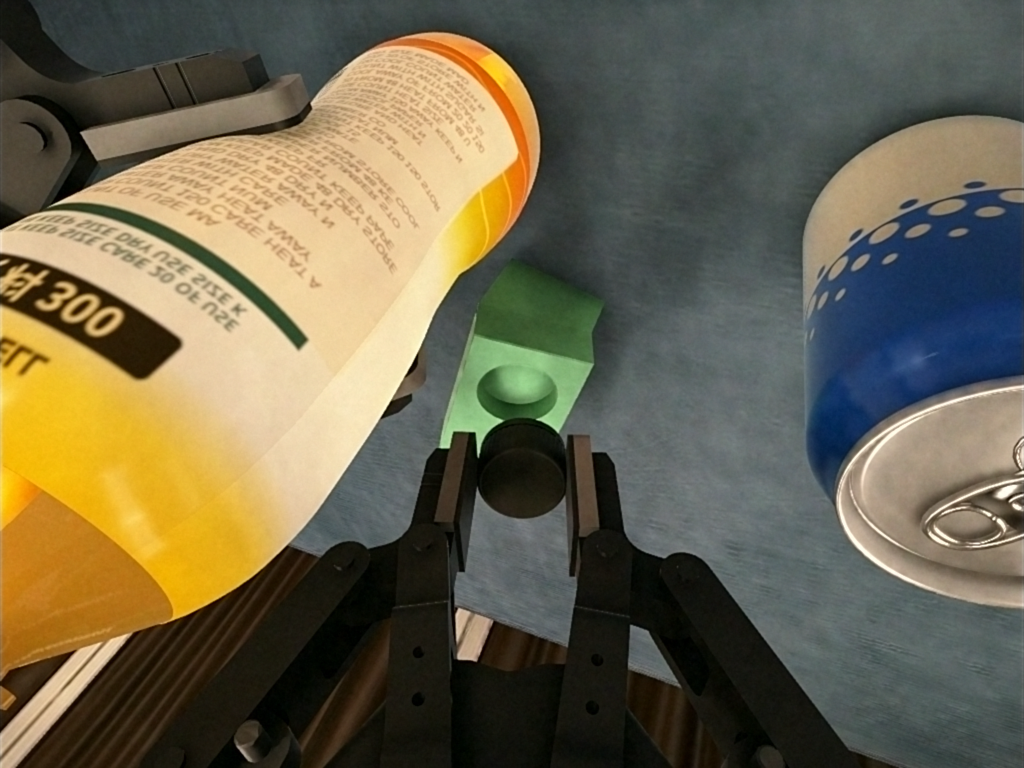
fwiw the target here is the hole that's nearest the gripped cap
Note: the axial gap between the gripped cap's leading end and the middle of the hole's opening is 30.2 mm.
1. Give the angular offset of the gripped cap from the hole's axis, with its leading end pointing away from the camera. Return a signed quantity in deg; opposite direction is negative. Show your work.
Leading end at (522, 453)
10 mm back along its center line: (522, 471)
If it were straight, that would be at (521, 477)
The difference has a component of 4.9 px nearer to the camera
At about 1.92 px/mm, that's 4.9 / 1.92 = 2.6 mm
Its tail end leans asin(2.6 / 10) = 15° that way, so its leading end points further from the camera
Answer: 15
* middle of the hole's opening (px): (517, 394)
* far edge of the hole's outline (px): (515, 422)
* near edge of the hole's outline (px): (518, 363)
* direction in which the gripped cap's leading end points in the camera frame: [0.02, -0.47, 0.88]
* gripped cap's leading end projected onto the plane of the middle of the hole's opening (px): (525, 391)
